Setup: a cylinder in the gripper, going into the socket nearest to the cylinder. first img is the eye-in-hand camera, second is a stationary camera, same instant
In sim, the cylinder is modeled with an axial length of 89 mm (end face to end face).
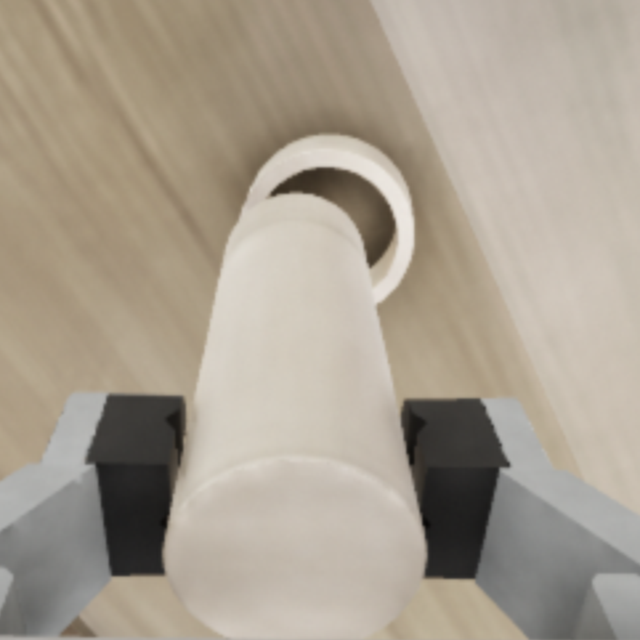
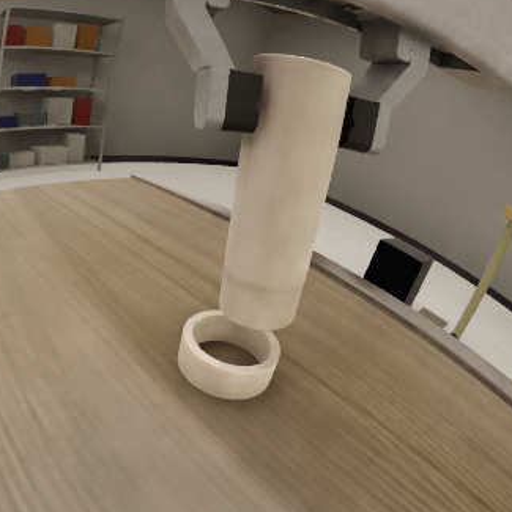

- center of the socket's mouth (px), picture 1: [325, 239]
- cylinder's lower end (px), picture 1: [294, 260]
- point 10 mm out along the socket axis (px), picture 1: [322, 255]
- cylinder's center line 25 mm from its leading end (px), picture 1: [295, 312]
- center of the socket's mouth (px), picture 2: [232, 338]
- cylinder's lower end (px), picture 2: [256, 308]
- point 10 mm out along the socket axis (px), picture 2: [239, 317]
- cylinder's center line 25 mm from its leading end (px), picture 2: [269, 248]
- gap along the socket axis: 15.1 mm
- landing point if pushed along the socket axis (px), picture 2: [246, 339]
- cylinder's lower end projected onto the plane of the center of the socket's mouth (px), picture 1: [300, 235]
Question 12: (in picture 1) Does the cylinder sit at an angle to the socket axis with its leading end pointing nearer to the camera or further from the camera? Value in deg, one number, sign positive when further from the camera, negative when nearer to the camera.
1
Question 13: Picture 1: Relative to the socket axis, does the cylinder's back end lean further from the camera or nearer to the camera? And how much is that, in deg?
1 degree nearer
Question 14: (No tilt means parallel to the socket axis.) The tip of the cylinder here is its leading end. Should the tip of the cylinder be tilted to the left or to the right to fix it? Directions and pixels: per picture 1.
The tip should be tilted to the right.
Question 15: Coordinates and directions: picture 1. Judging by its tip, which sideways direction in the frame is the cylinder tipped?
Left
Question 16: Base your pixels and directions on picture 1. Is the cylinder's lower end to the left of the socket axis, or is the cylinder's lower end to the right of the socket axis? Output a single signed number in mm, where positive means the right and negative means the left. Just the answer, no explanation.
-5.8
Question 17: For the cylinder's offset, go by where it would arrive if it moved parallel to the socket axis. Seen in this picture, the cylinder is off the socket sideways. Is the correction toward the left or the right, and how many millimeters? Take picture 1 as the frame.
Toward the right, 5.8 mm
